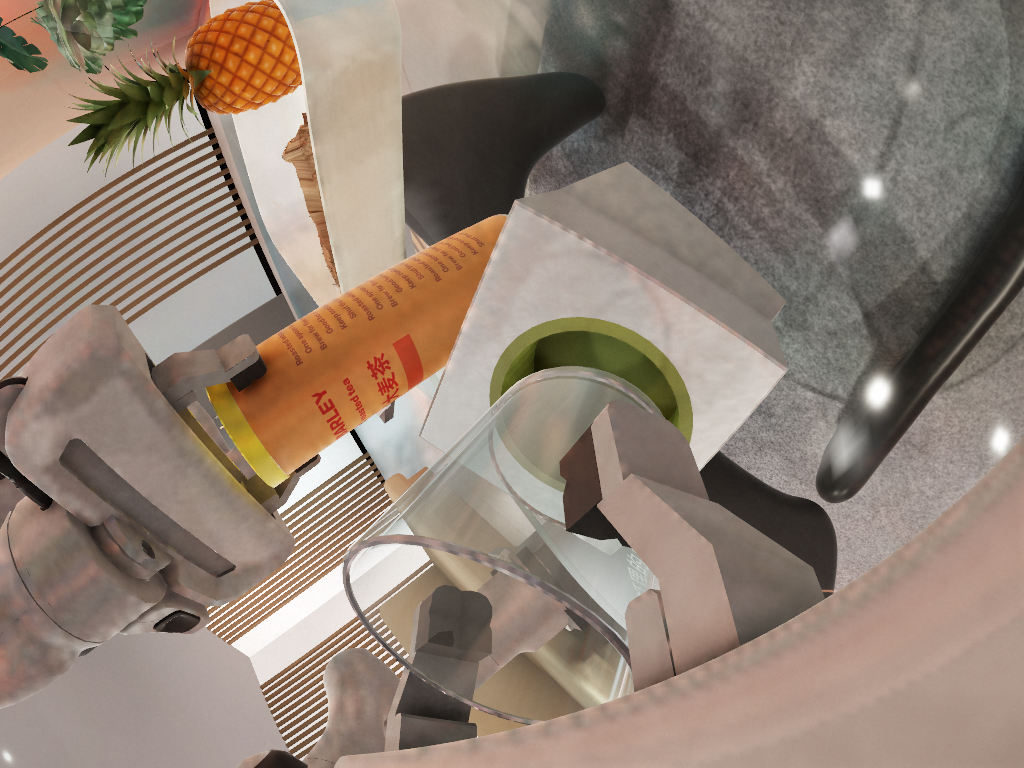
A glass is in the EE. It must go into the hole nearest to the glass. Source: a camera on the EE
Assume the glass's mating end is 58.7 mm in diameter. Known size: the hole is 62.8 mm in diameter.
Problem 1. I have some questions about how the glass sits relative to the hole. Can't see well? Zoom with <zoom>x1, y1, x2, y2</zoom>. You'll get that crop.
<zoom>270, 120, 890, 740</zoom>
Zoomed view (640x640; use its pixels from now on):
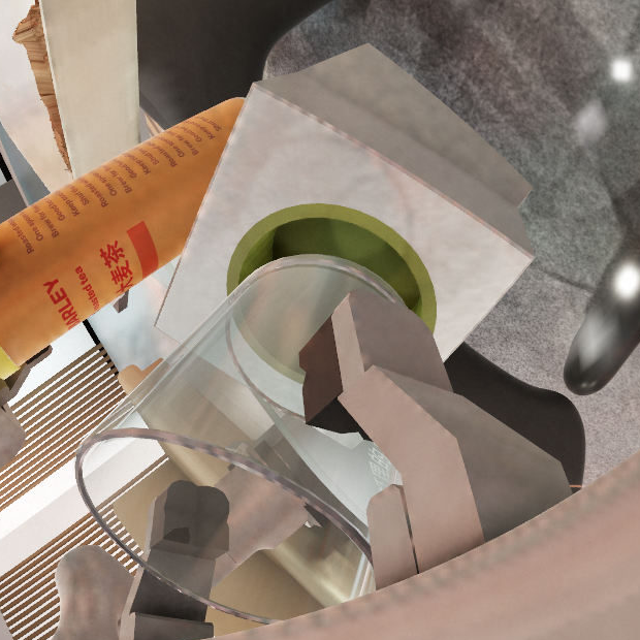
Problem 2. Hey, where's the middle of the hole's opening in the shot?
(326, 308)
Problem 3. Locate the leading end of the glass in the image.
(322, 341)
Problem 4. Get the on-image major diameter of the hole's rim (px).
190
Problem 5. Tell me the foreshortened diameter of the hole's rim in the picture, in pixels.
158
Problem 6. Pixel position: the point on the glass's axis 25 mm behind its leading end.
(295, 398)
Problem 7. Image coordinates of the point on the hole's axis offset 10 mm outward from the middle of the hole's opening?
(318, 324)
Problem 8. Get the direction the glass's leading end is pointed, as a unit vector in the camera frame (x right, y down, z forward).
[0.38, -0.44, 0.82]
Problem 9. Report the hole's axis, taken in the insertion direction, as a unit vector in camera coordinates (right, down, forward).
[0.38, -0.45, 0.81]
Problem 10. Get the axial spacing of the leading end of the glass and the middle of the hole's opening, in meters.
0.0231
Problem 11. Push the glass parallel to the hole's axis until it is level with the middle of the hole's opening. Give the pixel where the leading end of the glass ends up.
(340, 301)
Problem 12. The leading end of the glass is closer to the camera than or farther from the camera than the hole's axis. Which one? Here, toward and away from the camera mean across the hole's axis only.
Closer
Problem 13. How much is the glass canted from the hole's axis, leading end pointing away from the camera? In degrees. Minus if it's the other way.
+1
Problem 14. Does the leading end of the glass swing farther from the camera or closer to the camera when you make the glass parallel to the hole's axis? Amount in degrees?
1° closer
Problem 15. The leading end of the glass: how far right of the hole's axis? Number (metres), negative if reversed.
+0.0033
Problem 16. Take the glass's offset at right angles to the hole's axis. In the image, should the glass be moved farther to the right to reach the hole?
No
